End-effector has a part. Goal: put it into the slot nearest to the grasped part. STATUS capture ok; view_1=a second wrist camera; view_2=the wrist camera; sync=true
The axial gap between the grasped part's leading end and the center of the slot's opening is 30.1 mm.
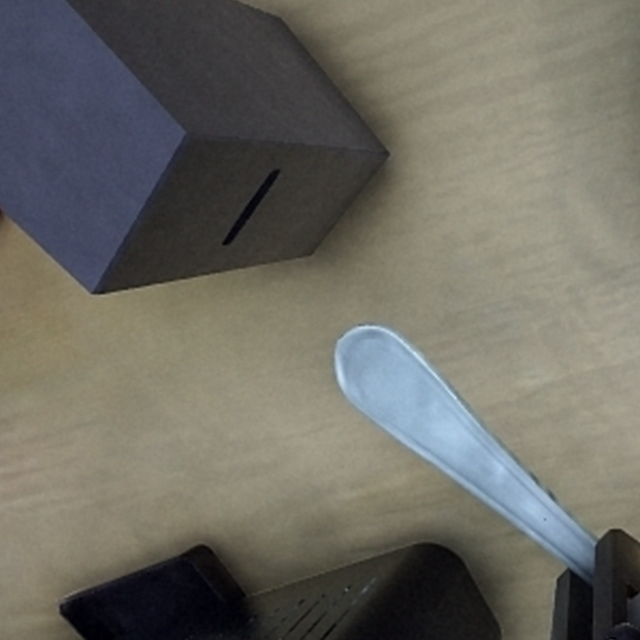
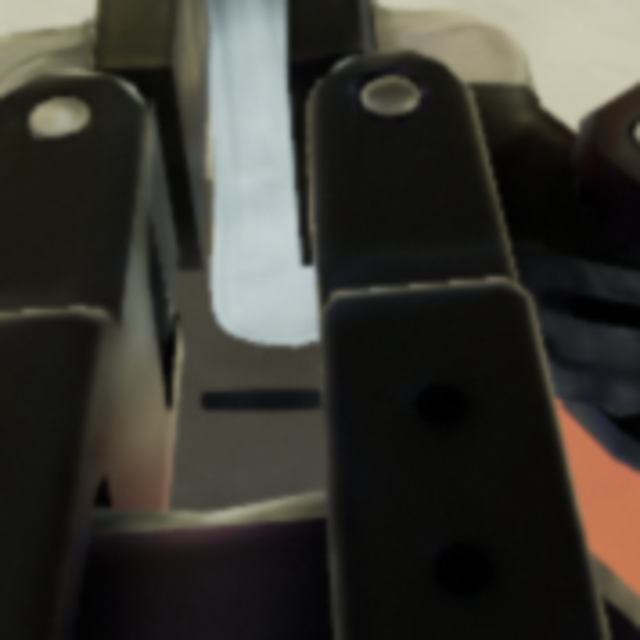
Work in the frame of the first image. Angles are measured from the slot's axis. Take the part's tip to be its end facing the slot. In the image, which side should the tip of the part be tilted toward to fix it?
Right
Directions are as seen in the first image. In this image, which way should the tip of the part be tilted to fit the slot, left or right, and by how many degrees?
Right, 6 degrees
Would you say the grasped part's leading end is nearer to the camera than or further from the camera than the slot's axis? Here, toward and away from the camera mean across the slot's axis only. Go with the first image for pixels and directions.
Nearer
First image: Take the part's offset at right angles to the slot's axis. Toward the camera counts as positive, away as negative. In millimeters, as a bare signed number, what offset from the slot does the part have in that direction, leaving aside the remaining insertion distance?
6.3
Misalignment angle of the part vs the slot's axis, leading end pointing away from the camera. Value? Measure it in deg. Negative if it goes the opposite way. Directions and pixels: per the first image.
8
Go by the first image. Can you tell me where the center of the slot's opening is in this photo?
[250, 208]
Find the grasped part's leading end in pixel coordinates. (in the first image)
[341, 339]
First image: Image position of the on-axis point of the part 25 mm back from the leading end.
[433, 421]
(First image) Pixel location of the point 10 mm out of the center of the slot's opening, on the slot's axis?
[289, 250]
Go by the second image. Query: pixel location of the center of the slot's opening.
[267, 400]
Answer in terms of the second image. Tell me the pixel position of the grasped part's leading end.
[294, 338]
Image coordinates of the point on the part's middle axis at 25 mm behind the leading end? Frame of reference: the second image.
[283, 244]
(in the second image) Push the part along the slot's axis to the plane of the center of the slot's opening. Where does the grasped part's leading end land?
[275, 445]
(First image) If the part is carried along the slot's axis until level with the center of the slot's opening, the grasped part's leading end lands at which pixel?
[223, 213]
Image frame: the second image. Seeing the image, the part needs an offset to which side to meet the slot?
The left
